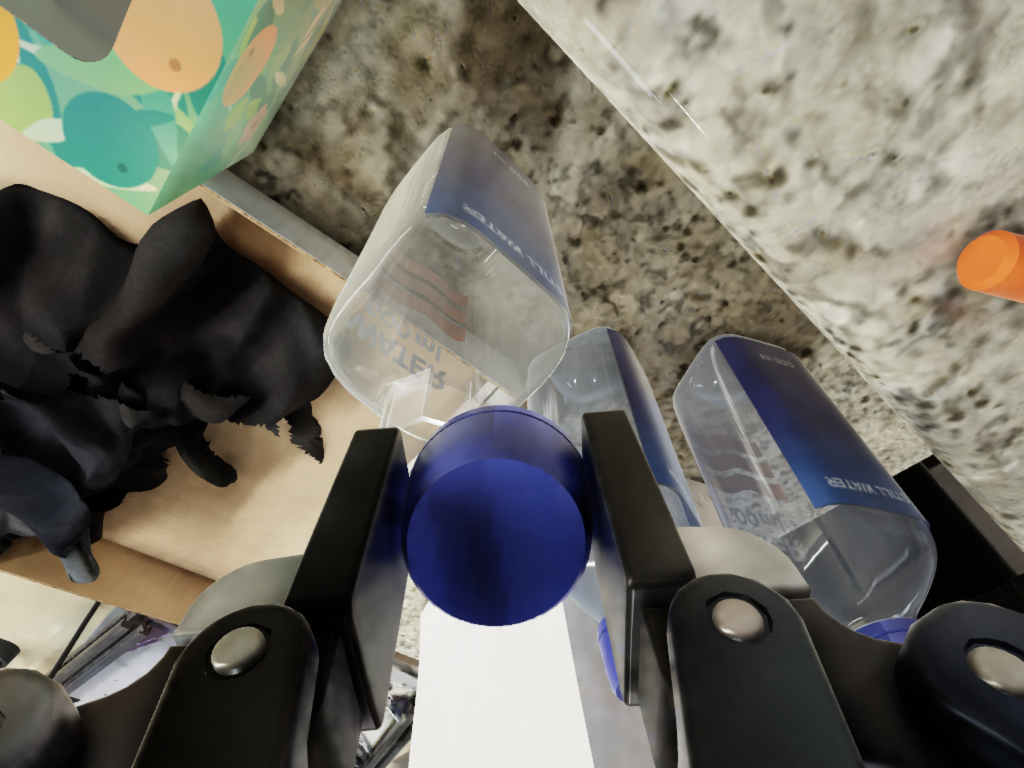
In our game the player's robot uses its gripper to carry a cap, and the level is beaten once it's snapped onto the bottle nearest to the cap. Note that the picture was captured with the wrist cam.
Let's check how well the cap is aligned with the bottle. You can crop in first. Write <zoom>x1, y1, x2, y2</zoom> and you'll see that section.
<zoom>250, 250, 720, 720</zoom>
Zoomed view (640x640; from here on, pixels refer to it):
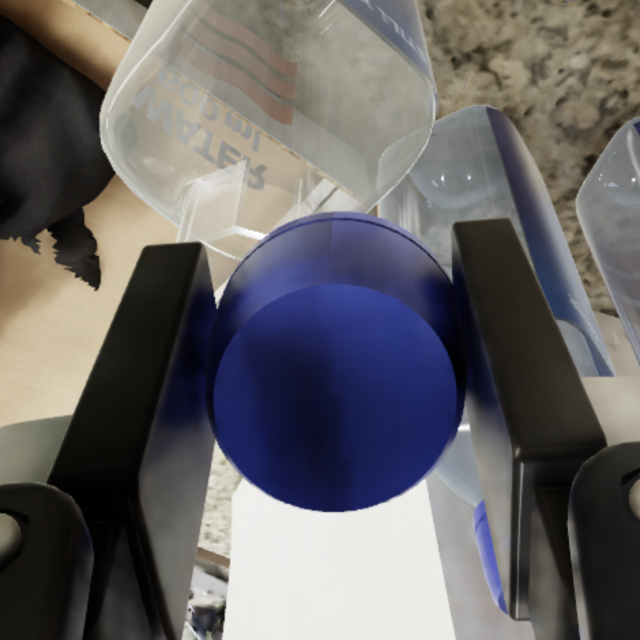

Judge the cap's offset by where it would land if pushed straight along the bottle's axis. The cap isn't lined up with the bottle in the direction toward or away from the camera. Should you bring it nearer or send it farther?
Farther

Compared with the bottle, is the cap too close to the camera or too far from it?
Too close

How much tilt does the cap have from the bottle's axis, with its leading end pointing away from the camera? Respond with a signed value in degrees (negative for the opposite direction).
+27

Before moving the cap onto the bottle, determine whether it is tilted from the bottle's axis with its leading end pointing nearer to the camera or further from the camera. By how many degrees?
27° further

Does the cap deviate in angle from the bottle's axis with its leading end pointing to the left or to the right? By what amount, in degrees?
4° right

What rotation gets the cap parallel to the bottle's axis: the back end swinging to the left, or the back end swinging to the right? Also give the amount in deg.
4° right

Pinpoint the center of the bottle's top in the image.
(244, 287)

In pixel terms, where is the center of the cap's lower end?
(339, 327)

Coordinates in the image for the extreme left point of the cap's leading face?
(218, 316)

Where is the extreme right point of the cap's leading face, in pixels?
(459, 337)

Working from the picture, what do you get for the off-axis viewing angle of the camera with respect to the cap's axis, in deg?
20

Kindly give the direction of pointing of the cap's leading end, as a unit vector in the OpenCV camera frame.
[0.00, -0.16, 0.99]

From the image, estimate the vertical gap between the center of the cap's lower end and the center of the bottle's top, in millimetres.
19.3

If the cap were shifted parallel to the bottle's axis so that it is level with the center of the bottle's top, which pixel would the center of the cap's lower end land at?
(339, 230)

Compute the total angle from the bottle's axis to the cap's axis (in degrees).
28
